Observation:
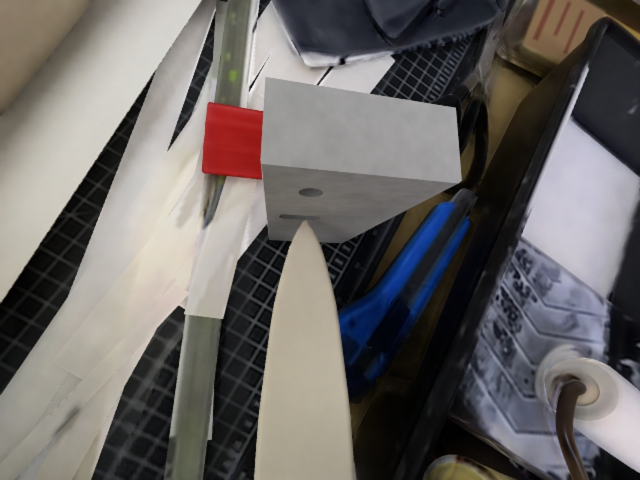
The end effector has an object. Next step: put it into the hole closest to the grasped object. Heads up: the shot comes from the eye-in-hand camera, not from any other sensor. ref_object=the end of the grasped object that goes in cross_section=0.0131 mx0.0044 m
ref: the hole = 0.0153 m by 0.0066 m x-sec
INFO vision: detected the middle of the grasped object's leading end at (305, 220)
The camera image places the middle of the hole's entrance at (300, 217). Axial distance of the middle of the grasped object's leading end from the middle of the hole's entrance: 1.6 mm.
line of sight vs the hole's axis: 76°
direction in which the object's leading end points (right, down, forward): [-0.02, -0.92, 0.38]
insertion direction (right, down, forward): [0.02, -0.99, 0.16]
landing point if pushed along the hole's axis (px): (305, 216)

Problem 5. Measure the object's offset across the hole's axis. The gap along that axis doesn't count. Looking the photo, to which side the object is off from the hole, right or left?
Right

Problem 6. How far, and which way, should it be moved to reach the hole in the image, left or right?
2.1 mm left

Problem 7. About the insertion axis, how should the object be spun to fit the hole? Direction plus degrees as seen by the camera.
CW 8°

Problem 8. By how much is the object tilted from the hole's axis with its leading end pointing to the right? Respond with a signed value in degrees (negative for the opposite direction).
-1

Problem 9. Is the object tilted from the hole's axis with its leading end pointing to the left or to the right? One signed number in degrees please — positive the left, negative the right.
1

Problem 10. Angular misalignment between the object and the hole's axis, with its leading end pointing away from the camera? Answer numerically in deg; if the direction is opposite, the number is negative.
13
